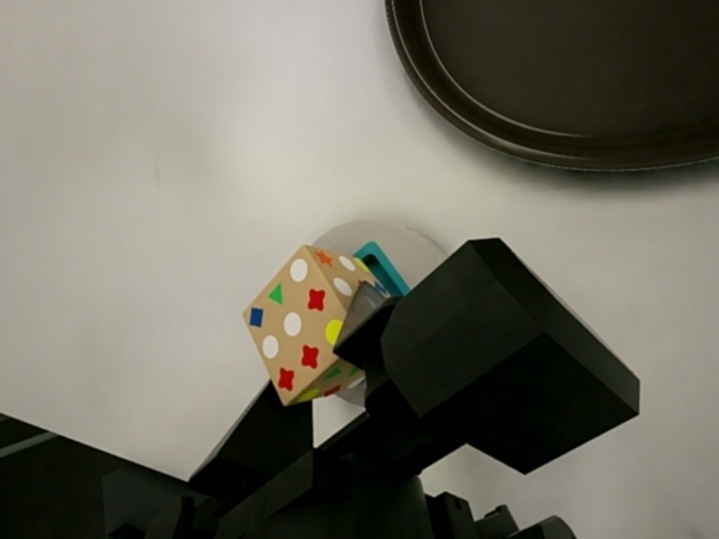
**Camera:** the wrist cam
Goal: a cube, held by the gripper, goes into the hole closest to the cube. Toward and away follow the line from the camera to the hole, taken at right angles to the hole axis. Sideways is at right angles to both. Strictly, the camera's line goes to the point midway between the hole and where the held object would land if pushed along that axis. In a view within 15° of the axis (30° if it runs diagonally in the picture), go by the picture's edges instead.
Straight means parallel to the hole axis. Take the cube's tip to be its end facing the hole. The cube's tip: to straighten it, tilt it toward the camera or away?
Away, by 3°.
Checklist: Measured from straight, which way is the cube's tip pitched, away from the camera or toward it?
The tip is pitched 3° toward the camera.
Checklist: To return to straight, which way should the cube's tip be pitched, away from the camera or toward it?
The tip should be pitched 3° away from the camera.
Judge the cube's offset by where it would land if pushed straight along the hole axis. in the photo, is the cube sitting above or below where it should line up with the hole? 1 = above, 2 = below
2
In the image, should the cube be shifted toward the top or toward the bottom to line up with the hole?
Toward the top
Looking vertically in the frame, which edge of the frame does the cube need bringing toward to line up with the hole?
The top edge
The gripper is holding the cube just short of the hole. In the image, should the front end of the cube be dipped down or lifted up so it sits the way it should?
up
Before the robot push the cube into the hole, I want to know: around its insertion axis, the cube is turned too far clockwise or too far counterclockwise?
Too far counterclockwise
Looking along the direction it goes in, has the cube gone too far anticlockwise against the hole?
Yes
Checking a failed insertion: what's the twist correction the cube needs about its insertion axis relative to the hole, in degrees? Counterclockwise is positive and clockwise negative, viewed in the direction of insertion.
-8°
